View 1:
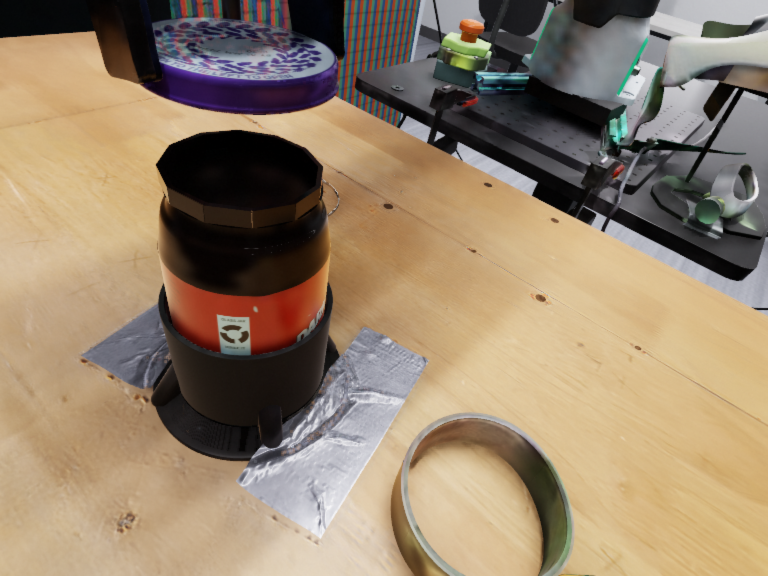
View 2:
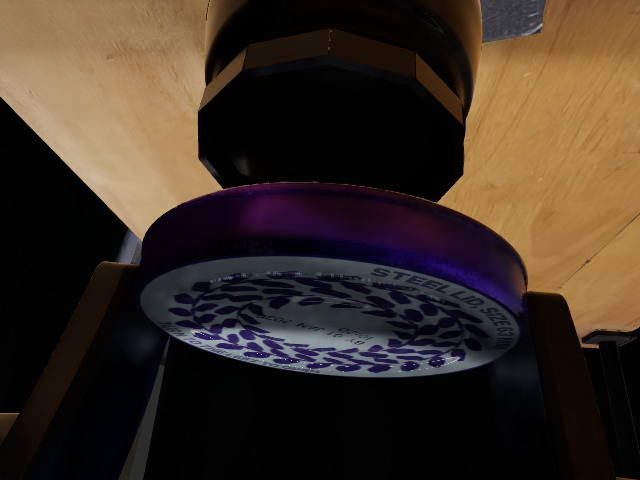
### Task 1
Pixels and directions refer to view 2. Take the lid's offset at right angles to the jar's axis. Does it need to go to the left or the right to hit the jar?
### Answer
left
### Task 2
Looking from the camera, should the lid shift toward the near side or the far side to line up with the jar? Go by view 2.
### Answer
Far side
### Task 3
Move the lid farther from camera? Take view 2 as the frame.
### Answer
Yes
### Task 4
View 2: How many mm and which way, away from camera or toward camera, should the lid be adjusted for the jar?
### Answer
4.5 mm away from the camera.
